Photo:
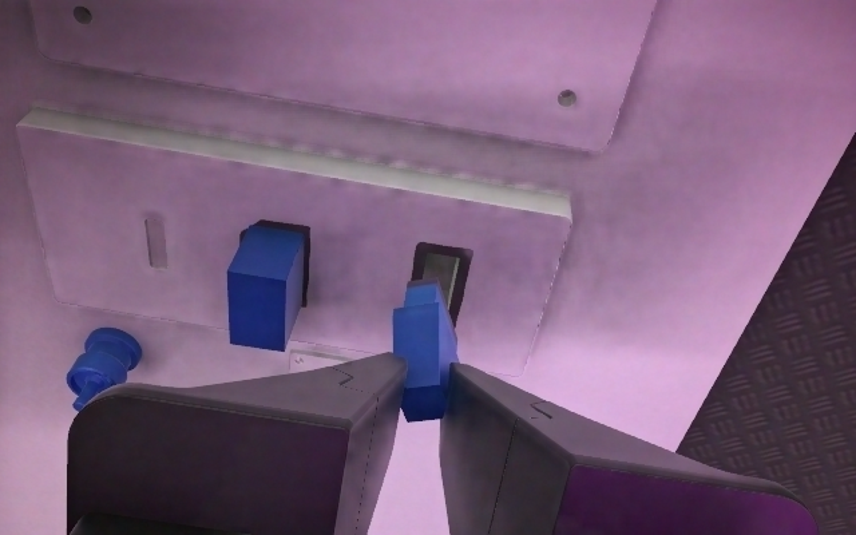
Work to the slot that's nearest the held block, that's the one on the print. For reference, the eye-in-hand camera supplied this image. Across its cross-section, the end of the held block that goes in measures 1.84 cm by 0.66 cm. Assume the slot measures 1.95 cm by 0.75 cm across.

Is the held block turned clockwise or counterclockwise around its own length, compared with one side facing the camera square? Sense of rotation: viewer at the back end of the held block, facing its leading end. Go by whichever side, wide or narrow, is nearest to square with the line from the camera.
Counterclockwise
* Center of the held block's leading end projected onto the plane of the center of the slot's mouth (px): (436, 282)
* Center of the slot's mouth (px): (437, 288)
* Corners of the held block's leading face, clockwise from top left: (407, 281), (437, 276), (457, 338), (429, 342)
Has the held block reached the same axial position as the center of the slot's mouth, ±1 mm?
No
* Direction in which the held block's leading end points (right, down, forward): [0.08, -0.64, 0.77]
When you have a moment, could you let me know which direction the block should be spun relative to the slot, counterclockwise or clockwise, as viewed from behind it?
Clockwise
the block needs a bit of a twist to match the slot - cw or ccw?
cw
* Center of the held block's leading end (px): (433, 311)
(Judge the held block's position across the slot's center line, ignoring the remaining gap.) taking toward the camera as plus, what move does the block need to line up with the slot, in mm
-2 mm
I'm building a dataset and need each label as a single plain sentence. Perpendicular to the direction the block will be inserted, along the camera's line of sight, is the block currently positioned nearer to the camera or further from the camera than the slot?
It is positioned nearer to the camera.
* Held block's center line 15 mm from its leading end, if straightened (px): (427, 361)
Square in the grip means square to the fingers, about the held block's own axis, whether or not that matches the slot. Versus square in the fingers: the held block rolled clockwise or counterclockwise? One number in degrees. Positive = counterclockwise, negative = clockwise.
24
